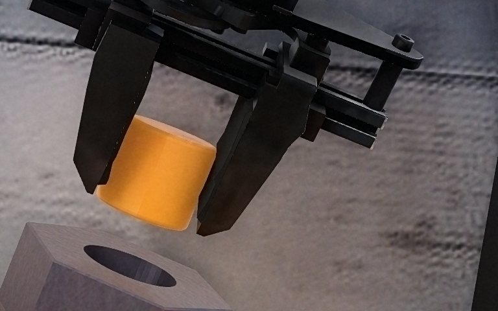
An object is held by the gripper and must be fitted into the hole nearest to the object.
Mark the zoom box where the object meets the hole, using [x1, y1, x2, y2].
[0, 31, 280, 311]
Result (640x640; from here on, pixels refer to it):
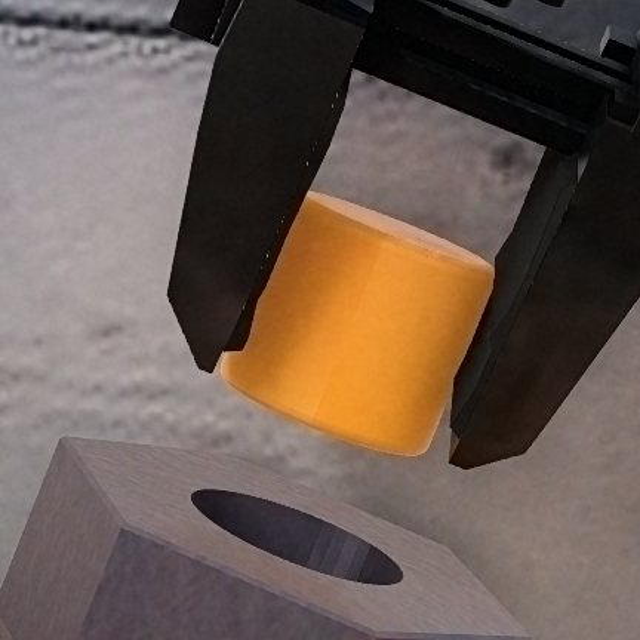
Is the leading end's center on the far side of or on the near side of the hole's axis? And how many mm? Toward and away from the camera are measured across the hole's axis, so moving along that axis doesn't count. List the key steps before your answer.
Leading end at (321, 415), hole at (297, 535)
Gap along the axis ≈ 15.2 mm
Pushed straight in, it lands at (276, 527)
Its miss has a component of 0.2 px to the near side
Scale that way ≈ 1.9 px/mm
Offset = 0.2 / 1.9 = 0.1 mm
Final answer: near side, 0.1 mm
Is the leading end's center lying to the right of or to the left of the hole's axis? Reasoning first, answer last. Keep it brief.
Leading end at (321, 415), hole at (297, 535)
Gap along the axis ≈ 15.2 mm
Pushed straight in, it lands at (276, 527)
Its miss has a component of 23.1 px left
Scale that way ≈ 8.1 px/mm
Offset = 23.1 / 8.1 = 2.9 mm
Final answer: left
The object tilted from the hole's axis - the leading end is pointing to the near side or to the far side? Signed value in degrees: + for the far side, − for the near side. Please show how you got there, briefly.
Leading end at (321, 415)
20 mm back along its center line: (381, 265)
If it were straight, that would be at (381, 266)
The difference has a component of 1.2 px to the far side
At about 1.22 px/mm, that's 1.2 / 1.22 = 1.0 mm
Its tail end leans asin(1.0 / 20) = 3° that way, so its leading end points to the near side
Final answer: -3
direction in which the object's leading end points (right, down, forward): [-0.37, 0.92, 0.08]
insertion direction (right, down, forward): [-0.38, 0.92, 0.13]
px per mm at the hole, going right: 8.1
